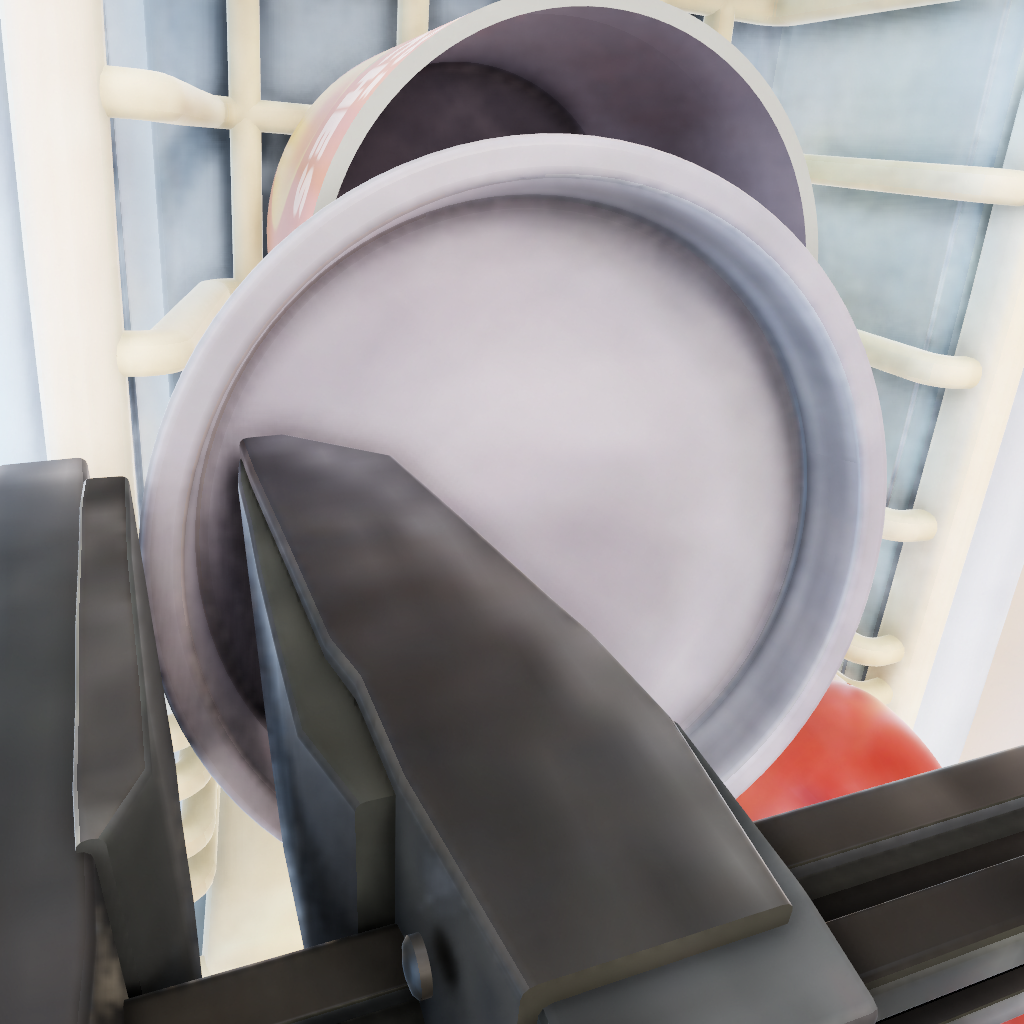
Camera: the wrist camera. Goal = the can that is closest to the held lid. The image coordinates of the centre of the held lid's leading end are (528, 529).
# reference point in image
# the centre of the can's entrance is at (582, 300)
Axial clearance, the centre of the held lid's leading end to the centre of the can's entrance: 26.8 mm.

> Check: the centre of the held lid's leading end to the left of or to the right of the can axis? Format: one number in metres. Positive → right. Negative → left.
-0.0162
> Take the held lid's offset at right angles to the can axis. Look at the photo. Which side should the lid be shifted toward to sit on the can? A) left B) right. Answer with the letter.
B
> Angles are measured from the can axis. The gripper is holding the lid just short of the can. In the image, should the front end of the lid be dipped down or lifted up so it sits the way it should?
up
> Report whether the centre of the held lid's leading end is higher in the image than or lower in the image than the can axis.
lower
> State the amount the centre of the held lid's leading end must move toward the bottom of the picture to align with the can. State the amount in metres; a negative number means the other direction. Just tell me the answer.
-0.0152
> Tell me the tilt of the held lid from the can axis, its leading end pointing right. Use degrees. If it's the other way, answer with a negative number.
0
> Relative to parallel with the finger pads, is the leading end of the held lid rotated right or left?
right
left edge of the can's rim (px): (319, 317)
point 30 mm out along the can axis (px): (717, 358)
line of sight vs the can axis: 25°
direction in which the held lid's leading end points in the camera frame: [-0.33, -0.26, 0.91]
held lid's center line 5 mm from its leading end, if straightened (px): (548, 551)
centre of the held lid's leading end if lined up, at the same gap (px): (698, 351)
